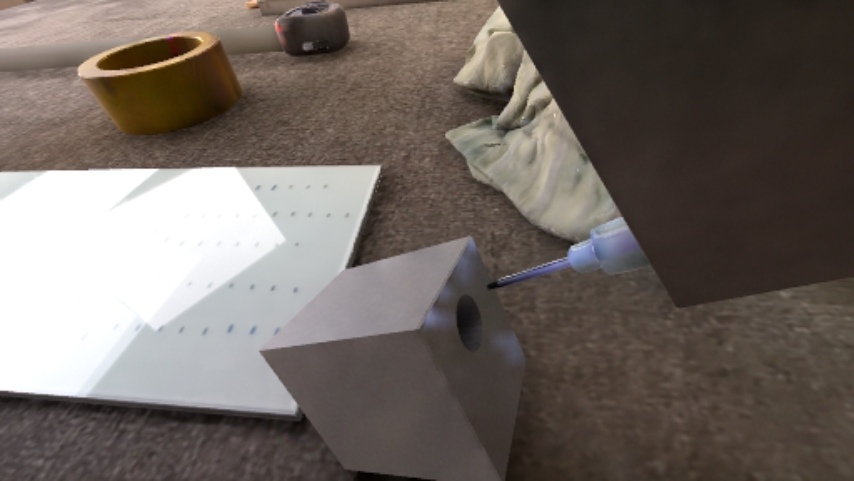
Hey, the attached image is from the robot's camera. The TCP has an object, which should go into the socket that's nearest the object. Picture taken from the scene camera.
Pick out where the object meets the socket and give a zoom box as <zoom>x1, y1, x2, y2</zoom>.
<zoom>430, 170, 680, 420</zoom>
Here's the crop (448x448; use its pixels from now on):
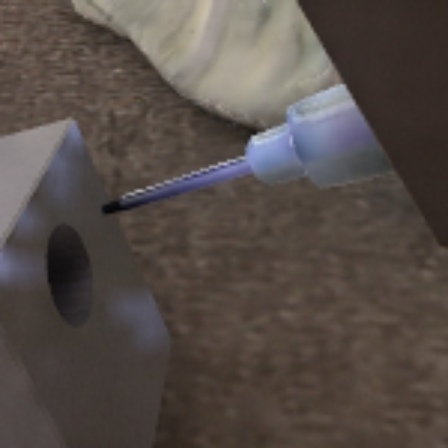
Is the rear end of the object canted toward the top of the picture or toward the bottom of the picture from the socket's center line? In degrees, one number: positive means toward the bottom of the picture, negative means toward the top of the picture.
-5.6
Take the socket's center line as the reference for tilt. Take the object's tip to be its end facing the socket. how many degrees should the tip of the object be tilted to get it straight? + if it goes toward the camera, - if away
+8.2°
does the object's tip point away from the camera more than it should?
yes
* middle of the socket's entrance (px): (71,274)
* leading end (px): (102,210)
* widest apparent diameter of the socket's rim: 105 px
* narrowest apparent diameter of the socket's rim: 44 px
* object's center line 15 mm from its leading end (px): (218,174)
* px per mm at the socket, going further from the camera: 3.6
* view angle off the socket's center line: 64.0°
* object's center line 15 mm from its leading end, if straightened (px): (228,187)
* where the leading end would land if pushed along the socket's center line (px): (62,218)
